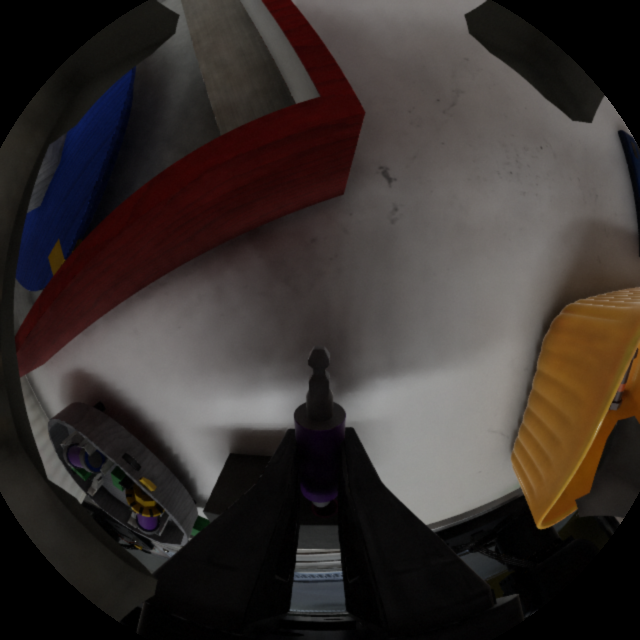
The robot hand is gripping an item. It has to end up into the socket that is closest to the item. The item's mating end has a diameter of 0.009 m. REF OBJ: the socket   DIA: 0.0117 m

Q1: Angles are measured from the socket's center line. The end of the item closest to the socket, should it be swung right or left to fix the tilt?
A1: It should be swung right.
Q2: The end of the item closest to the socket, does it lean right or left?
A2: It leans left.
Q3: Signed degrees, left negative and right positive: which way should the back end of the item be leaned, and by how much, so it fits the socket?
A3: -3°
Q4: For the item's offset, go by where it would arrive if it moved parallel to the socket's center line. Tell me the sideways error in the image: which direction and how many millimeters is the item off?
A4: Left, 1.8 mm
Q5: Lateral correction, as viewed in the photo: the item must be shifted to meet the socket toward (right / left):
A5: Right
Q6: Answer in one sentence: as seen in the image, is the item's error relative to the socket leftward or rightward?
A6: Its error is leftward.
